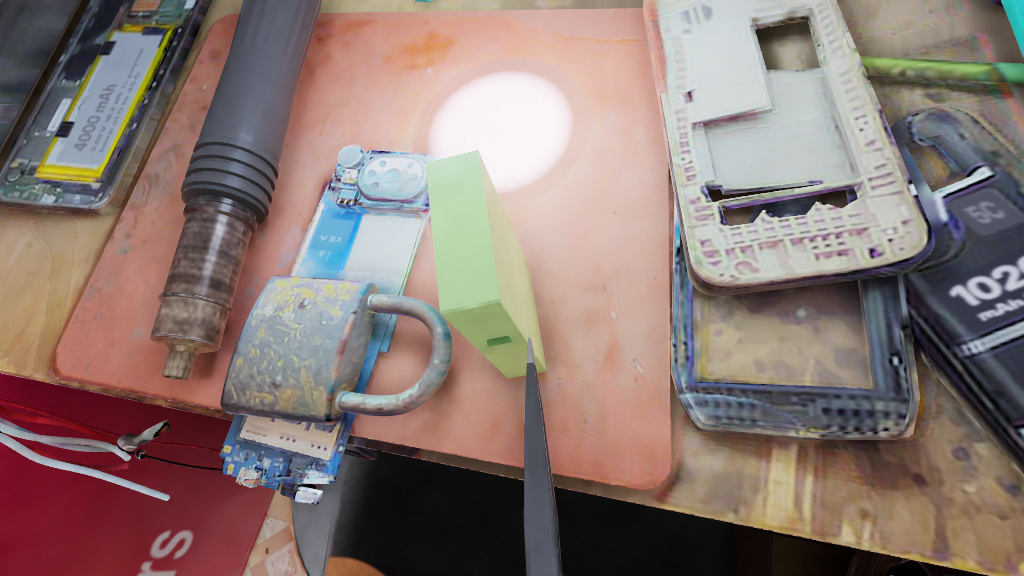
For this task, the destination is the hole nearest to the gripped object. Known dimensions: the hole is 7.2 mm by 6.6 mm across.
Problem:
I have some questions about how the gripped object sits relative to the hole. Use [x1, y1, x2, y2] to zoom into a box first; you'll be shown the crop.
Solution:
[410, 310, 590, 490]
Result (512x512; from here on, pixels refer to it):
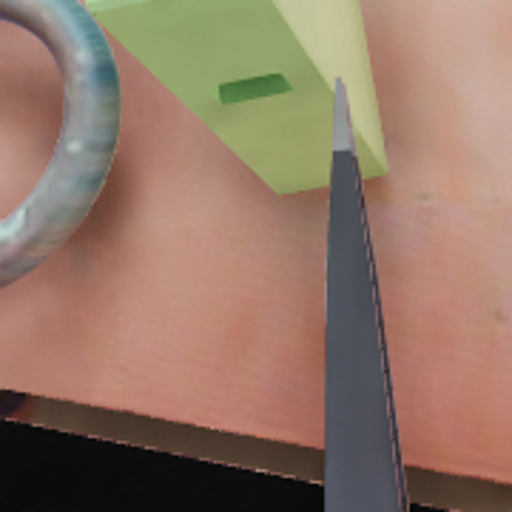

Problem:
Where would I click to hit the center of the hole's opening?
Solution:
[250, 89]

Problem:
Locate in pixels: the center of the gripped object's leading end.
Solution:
[340, 81]

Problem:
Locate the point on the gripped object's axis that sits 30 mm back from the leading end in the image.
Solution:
[360, 418]

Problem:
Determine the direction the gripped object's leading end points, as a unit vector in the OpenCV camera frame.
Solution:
[-0.04, -0.92, 0.40]

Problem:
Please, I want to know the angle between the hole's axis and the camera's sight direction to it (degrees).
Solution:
72.7°

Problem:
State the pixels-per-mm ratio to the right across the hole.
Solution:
10.6

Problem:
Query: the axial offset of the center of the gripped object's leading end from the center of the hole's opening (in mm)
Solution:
1 mm

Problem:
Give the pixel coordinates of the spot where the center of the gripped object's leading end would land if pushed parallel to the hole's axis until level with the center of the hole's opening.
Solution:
[338, 70]

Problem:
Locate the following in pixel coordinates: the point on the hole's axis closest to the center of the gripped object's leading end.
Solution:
[251, 99]

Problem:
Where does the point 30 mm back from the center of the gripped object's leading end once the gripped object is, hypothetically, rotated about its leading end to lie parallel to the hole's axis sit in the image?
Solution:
[395, 415]

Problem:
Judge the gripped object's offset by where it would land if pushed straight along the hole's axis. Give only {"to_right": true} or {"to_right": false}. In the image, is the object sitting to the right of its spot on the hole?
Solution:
{"to_right": true}

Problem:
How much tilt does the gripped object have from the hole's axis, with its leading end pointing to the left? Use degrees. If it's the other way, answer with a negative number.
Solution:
-5.6

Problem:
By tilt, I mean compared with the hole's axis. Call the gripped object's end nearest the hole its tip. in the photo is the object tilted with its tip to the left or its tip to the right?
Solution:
right

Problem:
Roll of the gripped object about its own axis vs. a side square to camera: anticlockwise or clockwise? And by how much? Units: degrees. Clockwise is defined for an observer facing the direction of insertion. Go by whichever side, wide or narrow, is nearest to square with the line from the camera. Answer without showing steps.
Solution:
Anticlockwise, 11.8°
